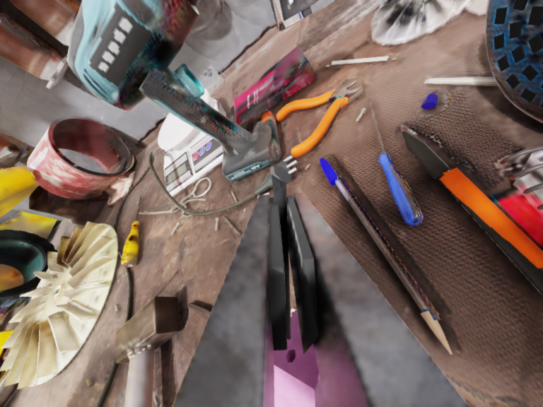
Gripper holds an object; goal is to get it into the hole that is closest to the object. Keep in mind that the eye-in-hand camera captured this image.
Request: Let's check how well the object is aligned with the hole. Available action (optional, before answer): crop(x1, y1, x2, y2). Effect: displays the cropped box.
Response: crop(220, 230, 370, 380)
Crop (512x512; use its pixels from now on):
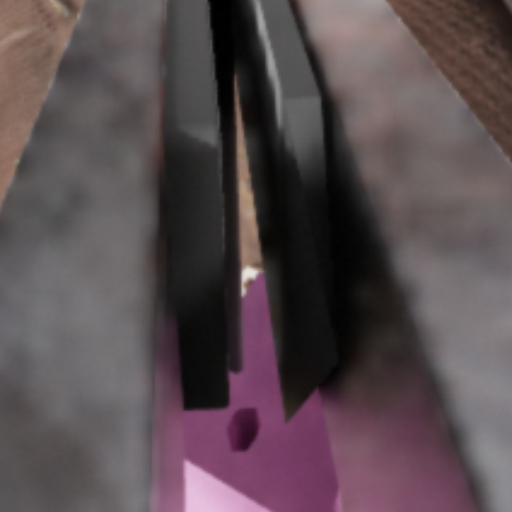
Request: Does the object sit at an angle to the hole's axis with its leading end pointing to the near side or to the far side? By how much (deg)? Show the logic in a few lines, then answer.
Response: Leading end at (239, 370)
30 mm back along its center line: (222, 149)
If it were straight, that would be at (226, 144)
The difference has a component of 4.9 px to the near side
At about 5.25 px/mm, that's 4.9 / 5.25 = 0.9 mm
Its back end leans asin(0.9 / 30) = 2° that way, so its leading end points to the far side
Answer: 2° to the far side
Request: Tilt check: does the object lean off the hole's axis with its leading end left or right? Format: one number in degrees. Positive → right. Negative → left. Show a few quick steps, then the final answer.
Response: Leading end at (239, 370)
30 mm back along its center line: (222, 149)
If it were straight, that would be at (226, 144)
The difference has a component of 3.9 px left
At about 9.12 px/mm, that's 3.9 / 9.12 = 0.4 mm
Its back end leans asin(0.4 / 30) = 1° that way, so its leading end points right
Answer: 1
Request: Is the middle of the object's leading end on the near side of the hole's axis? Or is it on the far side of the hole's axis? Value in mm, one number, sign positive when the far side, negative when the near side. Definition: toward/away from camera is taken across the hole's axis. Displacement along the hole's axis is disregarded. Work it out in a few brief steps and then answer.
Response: Leading end at (239, 370), hole at (243, 428)
Gap along the axis ≈ 10.5 mm
Pushed straight in, it lands at (243, 441)
Its miss has a component of 12.9 px to the near side
Scale that way ≈ 8.27 px/mm
Offset = 12.9 / 8.27 = 1.6 mm
Answer: -1.6
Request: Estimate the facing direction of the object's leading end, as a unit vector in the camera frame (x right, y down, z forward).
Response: [0.08, 0.97, 0.23]
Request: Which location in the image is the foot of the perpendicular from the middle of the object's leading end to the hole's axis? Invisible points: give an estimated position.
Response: (239, 358)
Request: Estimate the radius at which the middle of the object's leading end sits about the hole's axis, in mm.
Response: 1.6
